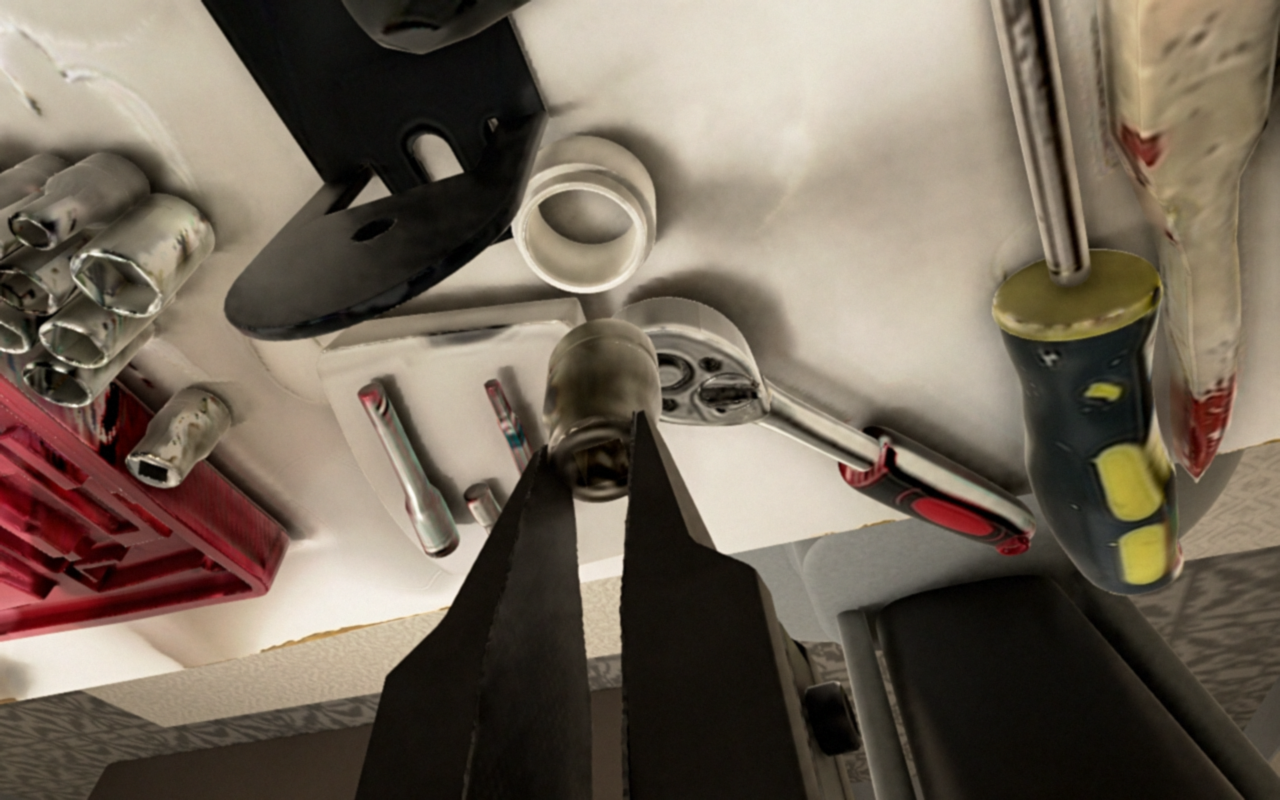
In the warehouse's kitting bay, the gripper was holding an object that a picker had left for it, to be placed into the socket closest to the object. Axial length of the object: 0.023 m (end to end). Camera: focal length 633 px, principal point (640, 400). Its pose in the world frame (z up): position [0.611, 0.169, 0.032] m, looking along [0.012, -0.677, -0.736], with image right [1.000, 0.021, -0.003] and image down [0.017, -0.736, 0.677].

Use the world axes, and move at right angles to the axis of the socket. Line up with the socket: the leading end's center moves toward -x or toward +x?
-x

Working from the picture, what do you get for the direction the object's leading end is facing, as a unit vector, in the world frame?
[-0.08, 0.00, -1.00]

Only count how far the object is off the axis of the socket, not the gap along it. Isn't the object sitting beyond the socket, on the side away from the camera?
Yes

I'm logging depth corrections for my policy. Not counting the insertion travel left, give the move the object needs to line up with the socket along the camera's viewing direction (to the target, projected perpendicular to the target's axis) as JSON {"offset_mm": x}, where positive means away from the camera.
{"offset_mm": -7.5}

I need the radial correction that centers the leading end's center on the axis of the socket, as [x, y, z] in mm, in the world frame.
[-5.1, 8.1, 0.0]

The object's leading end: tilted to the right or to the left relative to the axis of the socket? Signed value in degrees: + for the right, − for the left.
-4

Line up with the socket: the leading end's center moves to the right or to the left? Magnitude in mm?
6.0 mm left

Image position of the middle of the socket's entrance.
(582, 240)

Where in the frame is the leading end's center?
(603, 367)

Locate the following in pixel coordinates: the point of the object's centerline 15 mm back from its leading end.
(606, 431)

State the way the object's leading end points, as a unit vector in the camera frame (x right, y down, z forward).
[-0.07, -0.67, 0.74]

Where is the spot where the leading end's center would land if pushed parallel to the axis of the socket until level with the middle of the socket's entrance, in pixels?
(609, 278)

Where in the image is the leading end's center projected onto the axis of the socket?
(570, 326)

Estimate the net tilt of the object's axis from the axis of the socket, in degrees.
4
